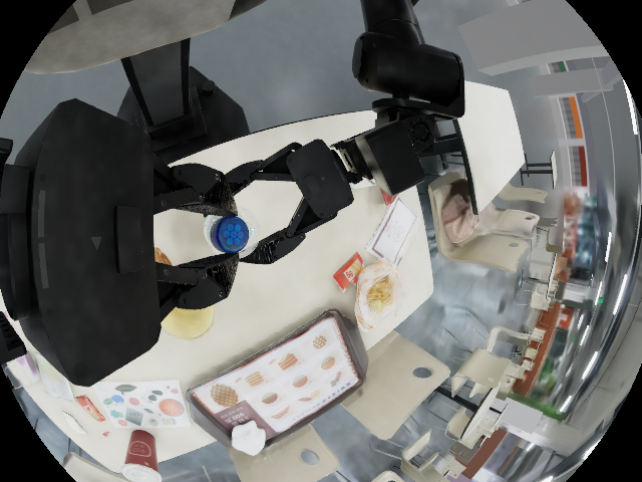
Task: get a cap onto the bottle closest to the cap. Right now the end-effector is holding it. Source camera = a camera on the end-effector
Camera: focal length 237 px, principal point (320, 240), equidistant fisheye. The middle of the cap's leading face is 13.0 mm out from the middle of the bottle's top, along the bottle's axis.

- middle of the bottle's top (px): (238, 234)
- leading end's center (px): (226, 234)
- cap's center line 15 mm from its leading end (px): (233, 234)
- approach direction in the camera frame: [-0.48, -0.08, 0.87]
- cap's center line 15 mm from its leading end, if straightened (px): (228, 235)
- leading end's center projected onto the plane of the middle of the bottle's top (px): (224, 233)
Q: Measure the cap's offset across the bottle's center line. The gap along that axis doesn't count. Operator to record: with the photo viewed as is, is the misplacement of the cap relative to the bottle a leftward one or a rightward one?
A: Leftward
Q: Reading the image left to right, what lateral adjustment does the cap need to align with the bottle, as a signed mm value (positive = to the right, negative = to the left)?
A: +13 mm
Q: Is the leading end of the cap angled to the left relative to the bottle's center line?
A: yes
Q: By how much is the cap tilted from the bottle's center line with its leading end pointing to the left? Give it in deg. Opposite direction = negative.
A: +16.4
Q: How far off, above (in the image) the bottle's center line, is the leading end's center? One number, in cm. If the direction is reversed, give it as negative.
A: +0.1
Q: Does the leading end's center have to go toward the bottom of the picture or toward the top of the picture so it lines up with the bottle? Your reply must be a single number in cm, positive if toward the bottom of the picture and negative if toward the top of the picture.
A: +0.1
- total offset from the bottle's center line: 1.3 cm
